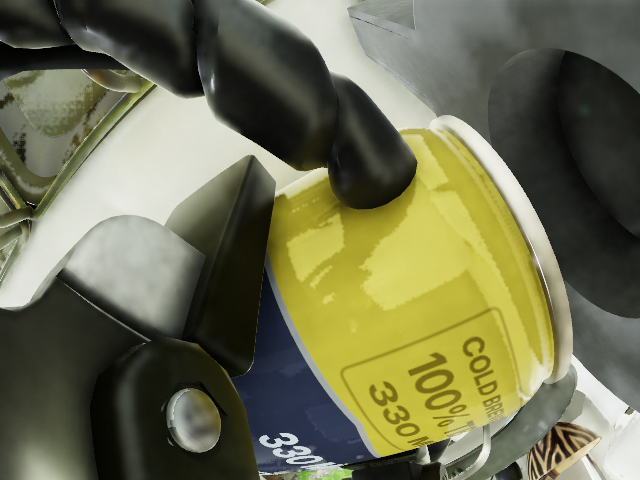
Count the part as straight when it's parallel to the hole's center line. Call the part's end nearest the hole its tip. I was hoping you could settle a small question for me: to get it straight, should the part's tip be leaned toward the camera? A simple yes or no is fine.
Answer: No
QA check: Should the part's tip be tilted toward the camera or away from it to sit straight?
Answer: The tip should be tilted 8° away from the camera.
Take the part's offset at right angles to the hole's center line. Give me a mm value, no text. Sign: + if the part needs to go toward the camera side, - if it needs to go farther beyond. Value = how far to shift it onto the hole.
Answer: 1
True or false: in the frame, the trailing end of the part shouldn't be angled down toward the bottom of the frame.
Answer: False
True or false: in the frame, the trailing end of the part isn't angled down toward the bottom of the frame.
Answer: True
